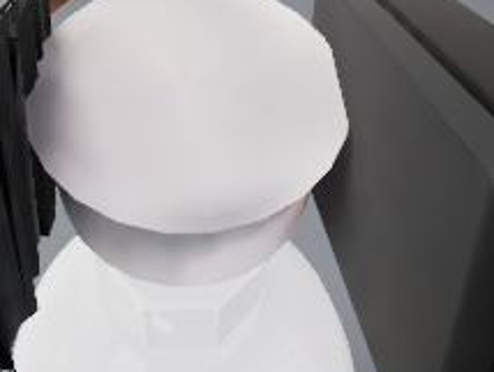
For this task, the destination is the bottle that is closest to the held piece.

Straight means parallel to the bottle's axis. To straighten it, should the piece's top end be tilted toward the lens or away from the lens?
Away from the lens, 4 degrees.

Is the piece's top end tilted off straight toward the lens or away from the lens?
Toward the lens, 4 degrees.

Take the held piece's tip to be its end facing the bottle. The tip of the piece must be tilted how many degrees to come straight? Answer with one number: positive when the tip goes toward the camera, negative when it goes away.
+4°
